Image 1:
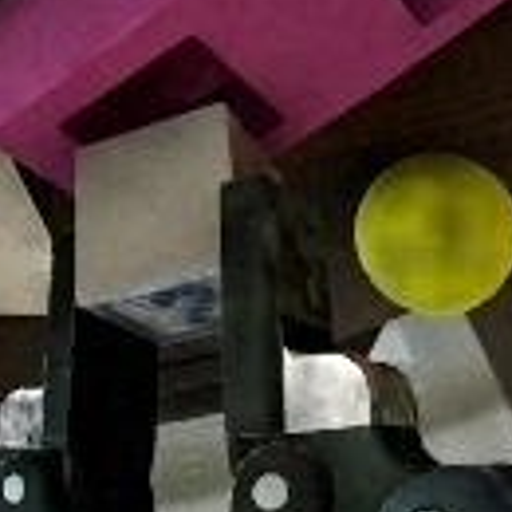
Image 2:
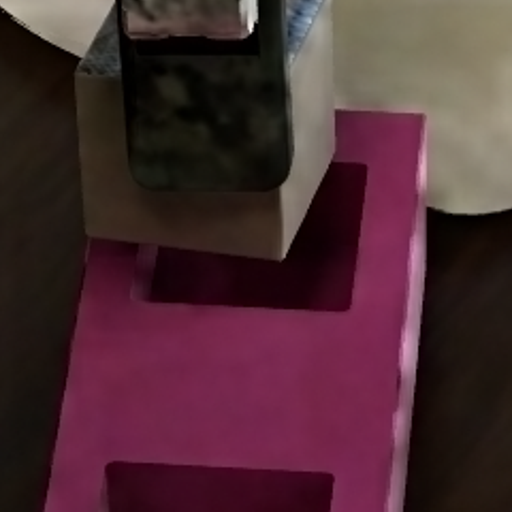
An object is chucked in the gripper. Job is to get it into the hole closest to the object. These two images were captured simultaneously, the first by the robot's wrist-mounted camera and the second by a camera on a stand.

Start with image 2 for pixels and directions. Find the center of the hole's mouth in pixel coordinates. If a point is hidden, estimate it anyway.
[250, 231]

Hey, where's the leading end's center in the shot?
[212, 195]

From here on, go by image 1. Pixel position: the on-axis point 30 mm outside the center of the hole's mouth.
[217, 272]

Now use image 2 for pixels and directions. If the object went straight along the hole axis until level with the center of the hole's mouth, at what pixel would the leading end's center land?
[213, 210]

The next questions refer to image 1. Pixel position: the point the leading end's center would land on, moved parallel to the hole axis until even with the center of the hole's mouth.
[179, 149]

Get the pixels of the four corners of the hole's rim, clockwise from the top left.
[54, 126], [191, 31], [288, 120], [164, 198]

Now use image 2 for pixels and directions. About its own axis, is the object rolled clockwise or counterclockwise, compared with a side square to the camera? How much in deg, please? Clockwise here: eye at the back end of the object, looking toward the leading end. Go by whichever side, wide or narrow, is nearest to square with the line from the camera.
Clockwise, 19°

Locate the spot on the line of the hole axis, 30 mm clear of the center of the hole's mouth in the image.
[245, 75]

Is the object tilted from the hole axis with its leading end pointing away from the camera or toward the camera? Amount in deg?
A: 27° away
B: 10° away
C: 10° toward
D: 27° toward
C

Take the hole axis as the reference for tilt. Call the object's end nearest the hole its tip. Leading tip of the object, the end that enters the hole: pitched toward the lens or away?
Toward the lens

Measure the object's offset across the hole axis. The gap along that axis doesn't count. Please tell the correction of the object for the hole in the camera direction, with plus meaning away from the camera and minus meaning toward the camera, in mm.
-4.2 mm

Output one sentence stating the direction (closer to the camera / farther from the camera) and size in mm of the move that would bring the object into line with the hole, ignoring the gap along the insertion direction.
Move it 4.2 mm closer to the camera.

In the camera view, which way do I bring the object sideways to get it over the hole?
To the right

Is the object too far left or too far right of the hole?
left

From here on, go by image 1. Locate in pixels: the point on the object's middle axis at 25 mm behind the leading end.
[198, 294]

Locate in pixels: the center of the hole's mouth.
[176, 124]

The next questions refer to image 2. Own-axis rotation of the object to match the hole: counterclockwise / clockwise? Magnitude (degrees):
Counterclockwise, 10°

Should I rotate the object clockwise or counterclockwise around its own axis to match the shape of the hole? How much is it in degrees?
Counterclockwise, 10°

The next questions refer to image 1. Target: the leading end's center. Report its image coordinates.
[182, 162]

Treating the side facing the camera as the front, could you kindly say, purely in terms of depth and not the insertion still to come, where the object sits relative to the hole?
Behind it

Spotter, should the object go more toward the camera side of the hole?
Yes
